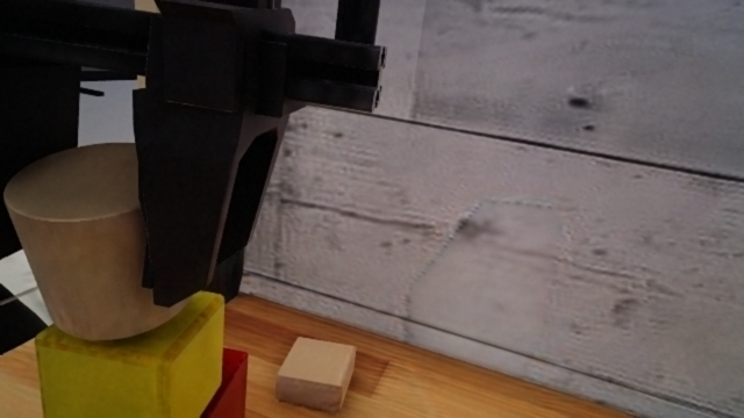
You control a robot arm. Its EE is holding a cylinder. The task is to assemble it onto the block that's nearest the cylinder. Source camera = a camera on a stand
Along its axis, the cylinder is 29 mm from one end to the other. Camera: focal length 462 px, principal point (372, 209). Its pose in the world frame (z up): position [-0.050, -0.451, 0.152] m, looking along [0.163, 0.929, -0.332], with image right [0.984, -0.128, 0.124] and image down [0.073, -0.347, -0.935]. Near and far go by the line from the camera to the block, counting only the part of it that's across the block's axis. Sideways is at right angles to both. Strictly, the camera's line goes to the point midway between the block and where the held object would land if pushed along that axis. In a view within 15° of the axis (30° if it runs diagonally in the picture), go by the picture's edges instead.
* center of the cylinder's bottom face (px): (127, 289)
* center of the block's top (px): (139, 310)
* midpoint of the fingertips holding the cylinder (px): (106, 261)
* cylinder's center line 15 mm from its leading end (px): (113, 235)
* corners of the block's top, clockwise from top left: (29, 336), (119, 272), (225, 290), (164, 361)
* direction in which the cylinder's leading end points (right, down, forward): [-0.10, 0.83, 0.55]
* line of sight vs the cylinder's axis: 49.2°
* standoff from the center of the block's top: 6.9 mm
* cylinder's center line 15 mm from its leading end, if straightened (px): (123, 226)
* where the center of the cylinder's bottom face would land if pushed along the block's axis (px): (128, 316)

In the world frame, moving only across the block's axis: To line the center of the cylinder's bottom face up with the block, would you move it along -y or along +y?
+y

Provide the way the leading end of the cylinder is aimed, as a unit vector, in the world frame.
[0.05, 0.23, -0.97]

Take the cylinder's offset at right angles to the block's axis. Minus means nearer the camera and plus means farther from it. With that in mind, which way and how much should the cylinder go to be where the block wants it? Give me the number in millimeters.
+1.9 mm

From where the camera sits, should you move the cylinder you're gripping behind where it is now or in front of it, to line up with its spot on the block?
Behind

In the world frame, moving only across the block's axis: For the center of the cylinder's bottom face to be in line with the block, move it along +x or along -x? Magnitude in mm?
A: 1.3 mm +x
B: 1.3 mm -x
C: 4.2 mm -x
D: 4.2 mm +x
A

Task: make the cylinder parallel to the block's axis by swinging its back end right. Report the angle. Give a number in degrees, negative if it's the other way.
7.0

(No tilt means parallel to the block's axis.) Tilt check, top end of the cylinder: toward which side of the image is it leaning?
Left

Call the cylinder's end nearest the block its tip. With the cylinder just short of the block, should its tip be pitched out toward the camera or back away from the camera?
Out toward the camera

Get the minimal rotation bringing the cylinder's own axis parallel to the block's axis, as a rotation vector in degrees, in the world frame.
[-14, 3, 0]

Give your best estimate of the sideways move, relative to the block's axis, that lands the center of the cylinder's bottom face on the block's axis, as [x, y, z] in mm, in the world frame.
[1.3, 2.5, 0.0]
